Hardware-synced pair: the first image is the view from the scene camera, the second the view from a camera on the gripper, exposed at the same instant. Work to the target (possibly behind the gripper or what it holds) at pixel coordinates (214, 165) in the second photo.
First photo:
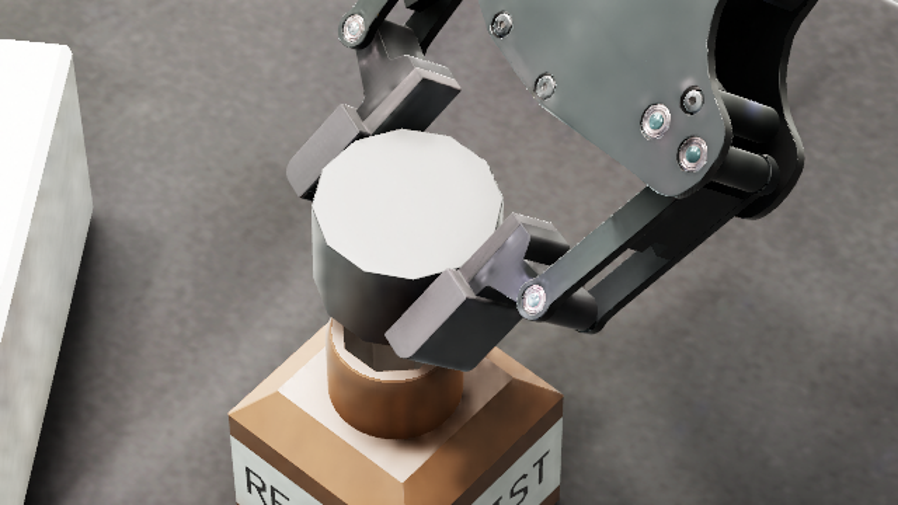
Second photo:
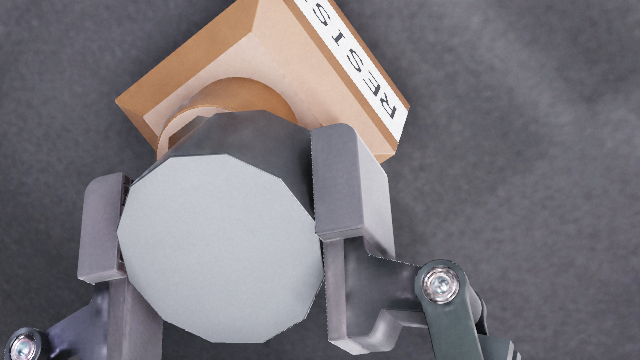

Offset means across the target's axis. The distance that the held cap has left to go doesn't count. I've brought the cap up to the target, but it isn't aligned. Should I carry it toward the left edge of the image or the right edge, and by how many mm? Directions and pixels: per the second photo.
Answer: The left edge, 9.2 mm

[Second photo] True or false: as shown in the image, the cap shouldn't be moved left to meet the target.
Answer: False

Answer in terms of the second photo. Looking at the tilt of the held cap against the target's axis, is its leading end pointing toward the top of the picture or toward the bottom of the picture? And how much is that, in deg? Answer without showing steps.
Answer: Up, 1°

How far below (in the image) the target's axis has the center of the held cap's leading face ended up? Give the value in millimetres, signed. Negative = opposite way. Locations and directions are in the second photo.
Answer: 4.2

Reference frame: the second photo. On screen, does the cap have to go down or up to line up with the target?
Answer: Up
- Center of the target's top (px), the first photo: [394, 329]
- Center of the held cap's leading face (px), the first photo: [406, 274]
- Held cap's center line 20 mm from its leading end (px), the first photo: [407, 209]
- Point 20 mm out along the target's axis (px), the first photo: [392, 265]
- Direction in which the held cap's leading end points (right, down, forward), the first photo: [-0.02, 0.60, 0.80]
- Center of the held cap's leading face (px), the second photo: [256, 197]
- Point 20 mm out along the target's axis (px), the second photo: [175, 207]
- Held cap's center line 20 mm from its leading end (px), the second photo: [222, 248]
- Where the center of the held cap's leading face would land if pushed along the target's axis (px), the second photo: [261, 189]
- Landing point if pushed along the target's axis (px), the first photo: [407, 286]

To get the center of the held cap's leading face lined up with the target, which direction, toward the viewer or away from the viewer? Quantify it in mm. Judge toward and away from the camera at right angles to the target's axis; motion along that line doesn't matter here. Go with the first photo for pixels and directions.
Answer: Toward, 9.8 mm

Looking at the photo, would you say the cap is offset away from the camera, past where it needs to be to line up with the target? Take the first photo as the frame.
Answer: Yes
